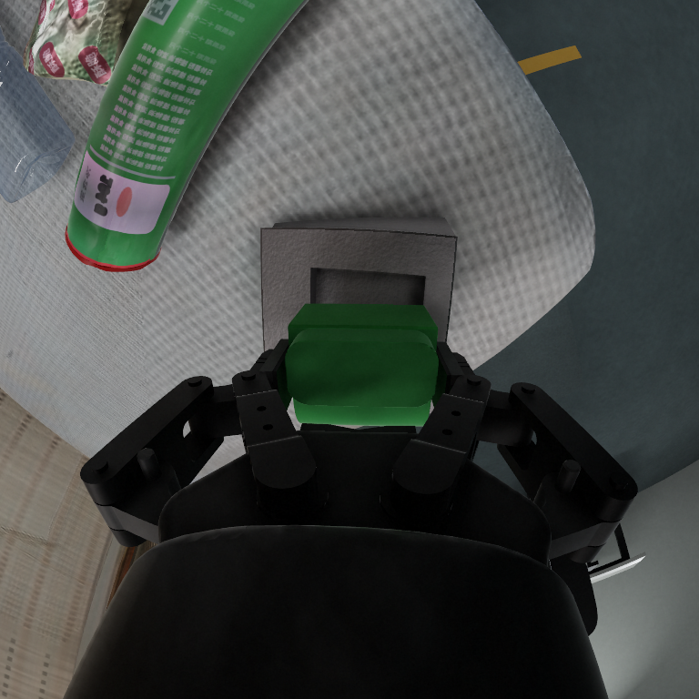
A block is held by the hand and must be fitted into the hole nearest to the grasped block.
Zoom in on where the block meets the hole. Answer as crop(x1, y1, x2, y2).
crop(280, 200, 550, 470)
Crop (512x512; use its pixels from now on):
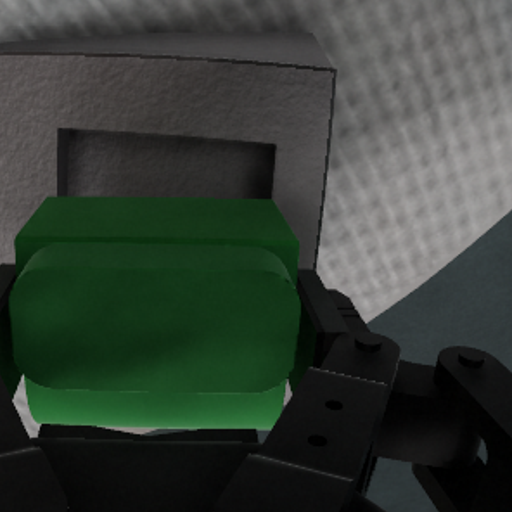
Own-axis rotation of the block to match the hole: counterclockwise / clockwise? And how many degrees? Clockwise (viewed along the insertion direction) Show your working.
Across its leading end, its midline runs from [50, 297] to [267, 301]
Matched to the hole, that would run from [50, 293] to [266, 305]
So it's rolled about 2° counterclockwise
Final answer: 2° clockwise
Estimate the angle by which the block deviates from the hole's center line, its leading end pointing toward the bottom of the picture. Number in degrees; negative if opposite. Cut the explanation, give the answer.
-1
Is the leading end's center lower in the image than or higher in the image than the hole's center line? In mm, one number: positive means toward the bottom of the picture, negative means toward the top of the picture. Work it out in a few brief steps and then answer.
Leading end at [158, 299], hole at [158, 237]
Gap along the axis ≈ 11.7 mm
Pushed straight in, it lands at [166, 285]
Its miss has a component of 47.2 px toward the bottom of the picture
Scale that way ≈ 3.27 px/mm
Offset = 47.2 / 3.27 = 14.4 mm
Final answer: 14.4
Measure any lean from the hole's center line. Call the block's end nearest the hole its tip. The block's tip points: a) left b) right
a
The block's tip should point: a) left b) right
b
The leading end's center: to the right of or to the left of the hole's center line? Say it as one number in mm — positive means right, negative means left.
2.6
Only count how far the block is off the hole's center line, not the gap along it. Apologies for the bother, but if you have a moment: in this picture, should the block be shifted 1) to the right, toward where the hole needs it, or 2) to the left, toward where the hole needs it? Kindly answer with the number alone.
2
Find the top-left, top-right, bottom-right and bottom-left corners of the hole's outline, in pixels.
[57, 127], [276, 144], [255, 345], [56, 319]
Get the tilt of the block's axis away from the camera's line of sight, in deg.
22
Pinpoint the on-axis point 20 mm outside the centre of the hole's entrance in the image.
[143, 257]
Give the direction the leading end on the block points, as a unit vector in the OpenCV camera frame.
[0.06, -0.35, 0.93]
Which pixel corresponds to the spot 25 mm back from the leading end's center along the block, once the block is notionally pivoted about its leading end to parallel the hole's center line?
[138, 335]
